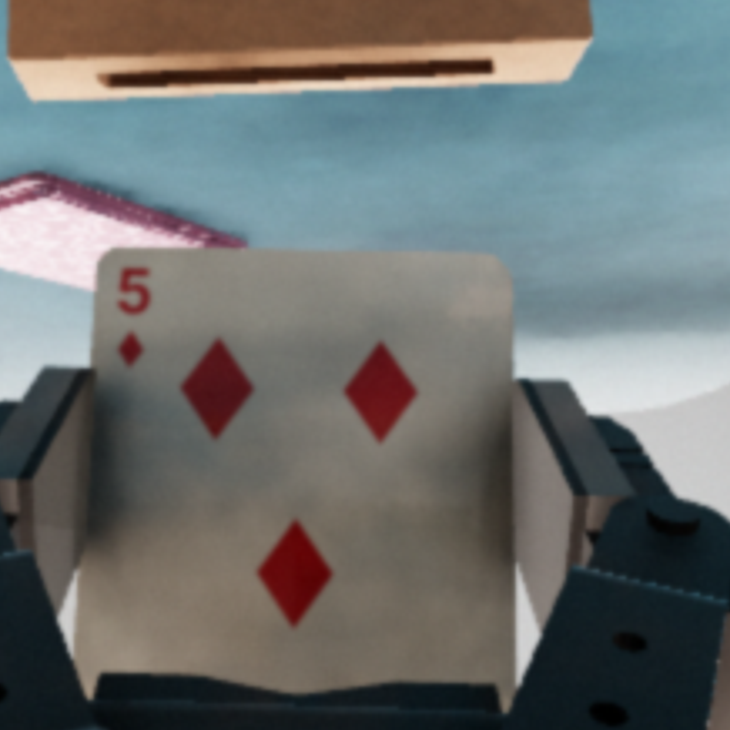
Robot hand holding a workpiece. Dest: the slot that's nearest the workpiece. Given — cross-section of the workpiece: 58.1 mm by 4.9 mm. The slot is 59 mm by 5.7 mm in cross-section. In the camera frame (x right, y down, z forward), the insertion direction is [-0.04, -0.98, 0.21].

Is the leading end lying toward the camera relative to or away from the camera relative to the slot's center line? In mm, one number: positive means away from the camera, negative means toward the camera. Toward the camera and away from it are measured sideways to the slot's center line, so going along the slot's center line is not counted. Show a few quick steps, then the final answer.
Leading end at [306, 251], slot at [297, 73]
Gap along the axis ≈ 27.7 mm
Pushed straight in, it lands at [297, 67]
Its miss has a component of 5.9 px toward the camera
Scale that way ≈ 2.85 px/mm
Offset = 5.9 / 2.85 = 2.1 mm
=> -2.1
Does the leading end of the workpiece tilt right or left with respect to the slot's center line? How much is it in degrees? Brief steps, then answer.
Leading end at [306, 251]
50 mm back along its center line: [297, 621]
If it were straight, that would be at [323, 621]
The difference has a component of 25.7 px left
At about 7.63 px/mm, that's 25.7 / 7.63 = 3.4 mm
Its rear end leans asin(3.4 / 50) = 4° that way, so its leading end points right
=> right, 4°
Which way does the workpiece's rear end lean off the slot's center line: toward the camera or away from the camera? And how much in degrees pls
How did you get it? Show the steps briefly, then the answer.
If it were straight, the workpiece would be seen about 75° from end-on
It's seen about 76° from end-on
Its rear end leans 76 - 75 = 1° away from the camera, so its leading end points toward the camera
=> away, 1°
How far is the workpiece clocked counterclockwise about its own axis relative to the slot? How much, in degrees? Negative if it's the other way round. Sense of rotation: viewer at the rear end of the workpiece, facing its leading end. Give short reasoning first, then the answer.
Across its leading end, its midline runs from [106, 247] to [506, 256]
Matched to the slot, that would run from [106, 246] to [505, 256]
So it's rolled about 1° counterclockwise
=> 1
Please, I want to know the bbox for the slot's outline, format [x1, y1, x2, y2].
[94, 59, 493, 87]
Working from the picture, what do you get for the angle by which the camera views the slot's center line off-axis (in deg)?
66°
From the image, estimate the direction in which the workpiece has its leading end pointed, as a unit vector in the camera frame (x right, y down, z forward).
[0.03, -0.98, 0.20]
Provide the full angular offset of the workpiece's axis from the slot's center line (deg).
4°
